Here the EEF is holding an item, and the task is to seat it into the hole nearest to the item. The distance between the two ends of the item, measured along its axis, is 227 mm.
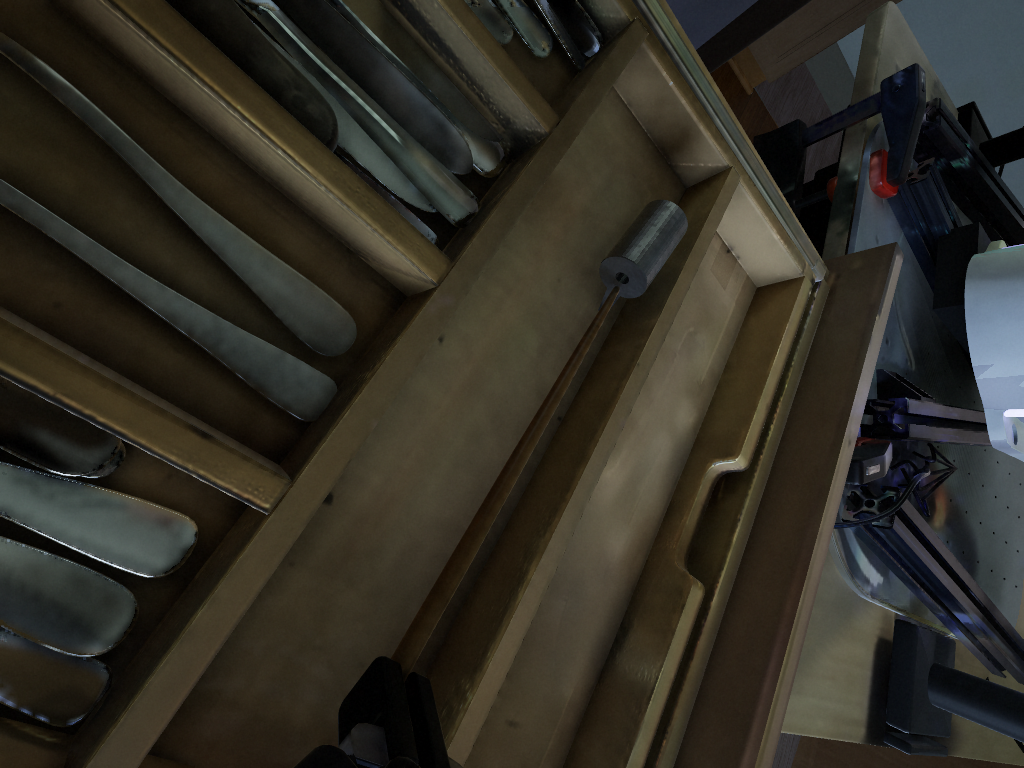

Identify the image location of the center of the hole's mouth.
[622, 278]

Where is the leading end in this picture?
[617, 287]

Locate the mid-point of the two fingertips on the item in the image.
[385, 690]

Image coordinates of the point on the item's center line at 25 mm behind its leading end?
[597, 323]

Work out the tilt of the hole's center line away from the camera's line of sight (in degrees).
48

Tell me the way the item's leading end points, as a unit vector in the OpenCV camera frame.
[0.48, -0.77, 0.42]

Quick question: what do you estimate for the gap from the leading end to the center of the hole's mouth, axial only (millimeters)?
3

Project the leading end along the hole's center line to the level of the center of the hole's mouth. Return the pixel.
[620, 283]

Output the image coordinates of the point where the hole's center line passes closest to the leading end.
[619, 282]

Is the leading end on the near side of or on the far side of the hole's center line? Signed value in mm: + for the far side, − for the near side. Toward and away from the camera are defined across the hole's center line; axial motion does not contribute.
4

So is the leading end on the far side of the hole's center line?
Yes

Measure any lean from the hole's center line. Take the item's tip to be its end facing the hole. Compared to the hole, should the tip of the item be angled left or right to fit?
Right.

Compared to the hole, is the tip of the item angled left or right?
Left.

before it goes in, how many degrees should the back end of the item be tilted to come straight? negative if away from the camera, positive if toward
-2°

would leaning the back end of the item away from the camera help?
yes
